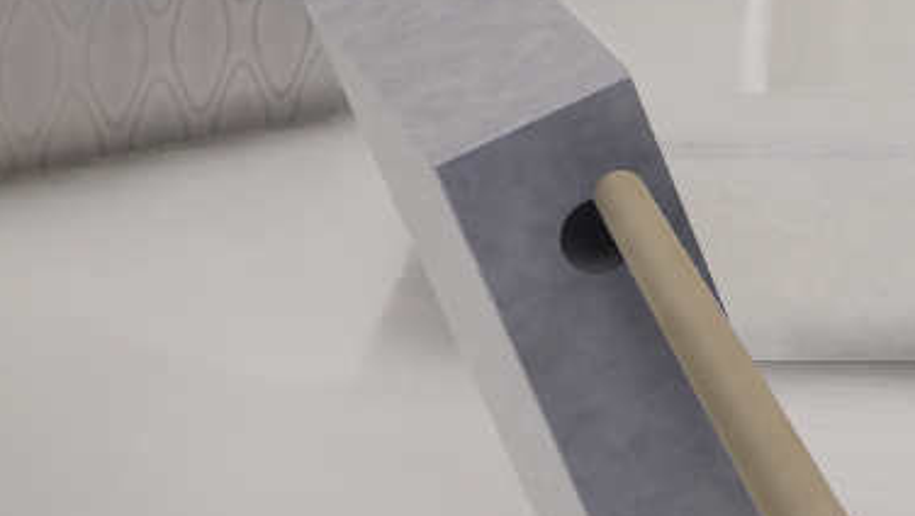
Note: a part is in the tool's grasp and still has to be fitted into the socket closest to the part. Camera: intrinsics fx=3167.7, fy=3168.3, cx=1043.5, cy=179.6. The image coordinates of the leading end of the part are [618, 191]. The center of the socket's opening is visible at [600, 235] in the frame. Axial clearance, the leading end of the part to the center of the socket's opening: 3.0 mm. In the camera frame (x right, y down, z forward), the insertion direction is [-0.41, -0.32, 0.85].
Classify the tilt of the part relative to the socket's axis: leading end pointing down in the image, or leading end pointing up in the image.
up
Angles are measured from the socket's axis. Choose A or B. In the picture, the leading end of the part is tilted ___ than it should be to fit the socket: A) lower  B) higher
B
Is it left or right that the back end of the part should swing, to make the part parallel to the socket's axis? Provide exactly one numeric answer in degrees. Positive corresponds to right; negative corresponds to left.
1.2
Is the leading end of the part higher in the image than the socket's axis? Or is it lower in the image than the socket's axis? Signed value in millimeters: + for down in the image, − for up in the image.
-4
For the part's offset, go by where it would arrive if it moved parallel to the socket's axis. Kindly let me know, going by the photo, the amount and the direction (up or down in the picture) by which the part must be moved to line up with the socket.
Down, 4 mm
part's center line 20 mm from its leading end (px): [700, 335]
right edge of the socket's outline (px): [639, 229]
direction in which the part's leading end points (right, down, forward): [-0.38, -0.48, 0.79]
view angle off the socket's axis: 26.3°
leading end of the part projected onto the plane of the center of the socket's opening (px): [606, 177]
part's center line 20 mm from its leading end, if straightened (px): [706, 289]
